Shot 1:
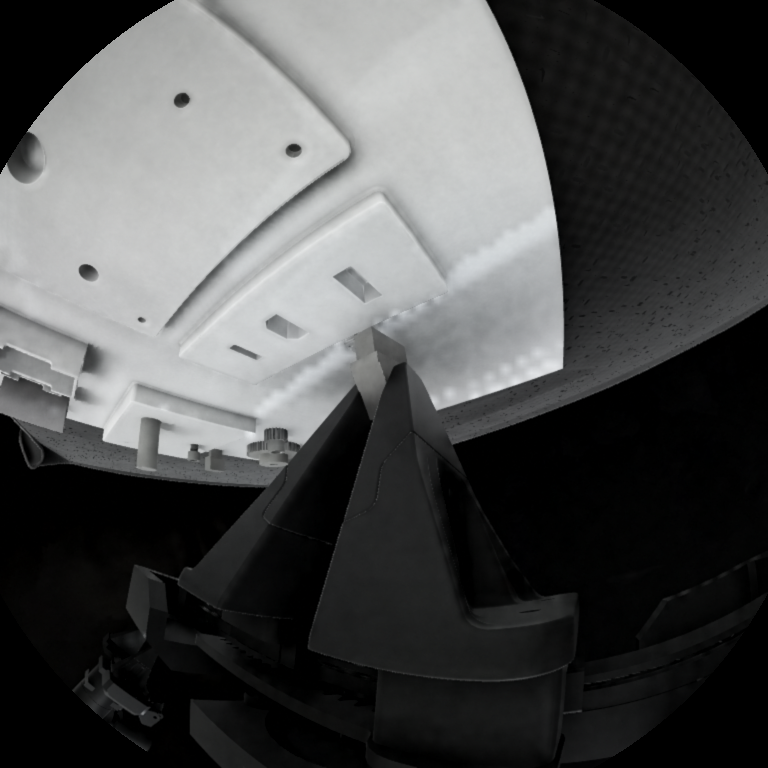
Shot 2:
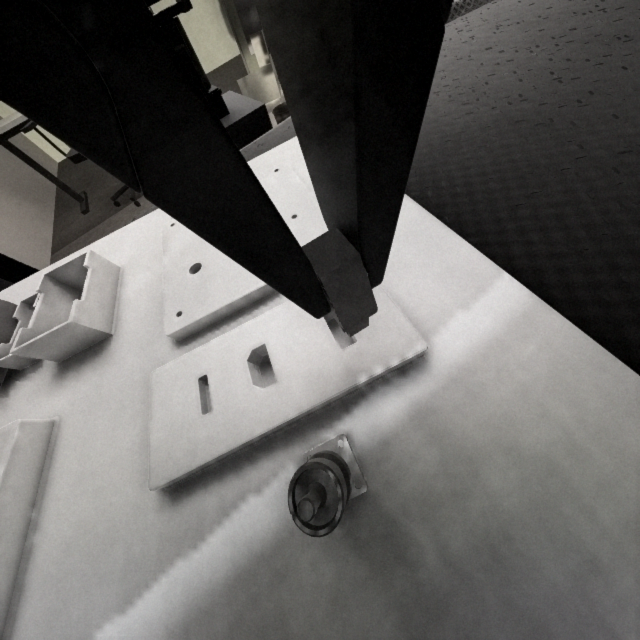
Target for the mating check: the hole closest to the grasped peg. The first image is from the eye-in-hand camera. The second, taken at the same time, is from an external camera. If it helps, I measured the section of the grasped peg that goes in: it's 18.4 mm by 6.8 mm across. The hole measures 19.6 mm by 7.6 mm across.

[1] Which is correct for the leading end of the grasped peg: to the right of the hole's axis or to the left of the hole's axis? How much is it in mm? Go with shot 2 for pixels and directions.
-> Right, 3.5 mm

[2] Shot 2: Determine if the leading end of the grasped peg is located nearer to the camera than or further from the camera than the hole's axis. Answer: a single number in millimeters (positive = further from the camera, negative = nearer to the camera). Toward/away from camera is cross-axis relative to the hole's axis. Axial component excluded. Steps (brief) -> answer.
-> Shot 2: leading end at (342, 309), hole at (338, 326)
Shot 1: leading end at (380, 341), hole at (358, 286)
Let g be the gap along the axis, d the offset away from shot 2's camera, and s the offset to the right in shot 2
s ≈ 3.5 mm
In shot 2 it looks 4.7 mm out along the axis: 0.42 g + 0.9 d - 0.04 s = 4.7
In shot 1 it looks 18.2 mm out along the axis: 0.74 g - 0.63 d - 0.23 s = 18.2
Solving: g = 21.7 mm, d = -4.7 mm
Final answer: -4.7

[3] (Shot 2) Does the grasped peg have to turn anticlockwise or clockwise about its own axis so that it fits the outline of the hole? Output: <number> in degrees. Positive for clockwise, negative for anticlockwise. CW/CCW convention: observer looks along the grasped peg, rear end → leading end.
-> 5

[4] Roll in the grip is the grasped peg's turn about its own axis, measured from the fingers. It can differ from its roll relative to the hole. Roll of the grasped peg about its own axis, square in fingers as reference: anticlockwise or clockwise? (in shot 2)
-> Anticlockwise
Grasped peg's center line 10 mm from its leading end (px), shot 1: (384, 369)
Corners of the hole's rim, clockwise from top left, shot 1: (332, 277), (350, 266), (382, 295), (365, 304)
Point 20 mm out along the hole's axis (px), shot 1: (364, 333)
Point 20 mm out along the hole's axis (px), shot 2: (329, 302)
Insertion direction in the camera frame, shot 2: [0.23, 0.43, 0.88]
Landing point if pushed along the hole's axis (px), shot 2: (349, 334)
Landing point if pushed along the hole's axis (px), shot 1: (372, 291)
